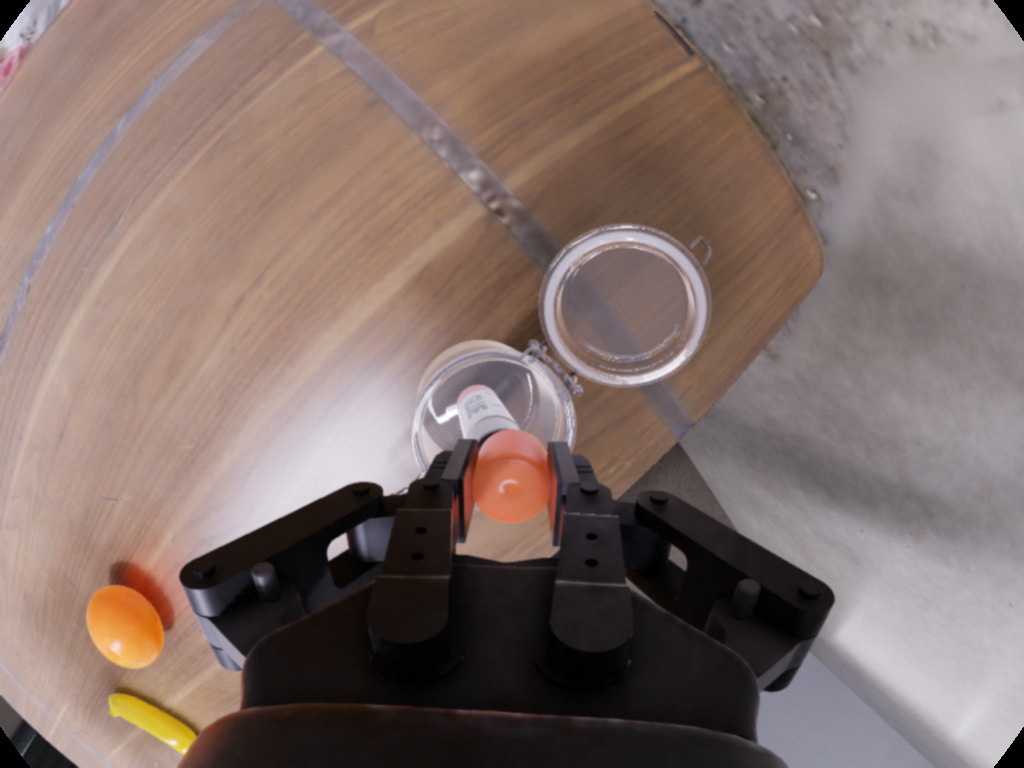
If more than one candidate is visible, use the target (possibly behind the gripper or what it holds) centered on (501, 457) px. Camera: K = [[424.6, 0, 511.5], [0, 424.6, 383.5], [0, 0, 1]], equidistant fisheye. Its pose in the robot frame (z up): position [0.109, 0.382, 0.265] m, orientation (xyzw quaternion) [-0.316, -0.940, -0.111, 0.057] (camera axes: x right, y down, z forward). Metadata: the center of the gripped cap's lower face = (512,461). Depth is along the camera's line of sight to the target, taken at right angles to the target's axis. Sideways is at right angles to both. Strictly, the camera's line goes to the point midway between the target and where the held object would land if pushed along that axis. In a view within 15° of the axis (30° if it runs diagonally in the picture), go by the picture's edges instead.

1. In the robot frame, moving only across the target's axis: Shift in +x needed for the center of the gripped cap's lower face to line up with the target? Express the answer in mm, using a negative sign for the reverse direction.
3.3
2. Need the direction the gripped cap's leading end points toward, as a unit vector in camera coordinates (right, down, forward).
[0.02, -0.23, 0.97]
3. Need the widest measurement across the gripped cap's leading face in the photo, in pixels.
69
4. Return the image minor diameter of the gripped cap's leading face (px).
63
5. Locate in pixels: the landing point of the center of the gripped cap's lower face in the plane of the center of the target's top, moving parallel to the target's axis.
(508,453)
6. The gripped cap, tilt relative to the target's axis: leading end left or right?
Right
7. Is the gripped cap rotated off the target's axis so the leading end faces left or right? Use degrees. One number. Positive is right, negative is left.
12
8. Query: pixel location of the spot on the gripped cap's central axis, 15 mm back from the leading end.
(511,478)
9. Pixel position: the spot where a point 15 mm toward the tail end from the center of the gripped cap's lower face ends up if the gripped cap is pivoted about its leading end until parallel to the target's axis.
(520,476)
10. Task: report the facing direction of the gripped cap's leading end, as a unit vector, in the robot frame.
[-0.20, 0.07, -0.98]
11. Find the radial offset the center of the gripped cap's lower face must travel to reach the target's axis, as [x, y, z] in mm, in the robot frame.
[3.3, -0.5, 0.0]
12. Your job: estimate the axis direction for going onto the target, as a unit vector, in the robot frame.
[0.00, 0.00, -1.00]
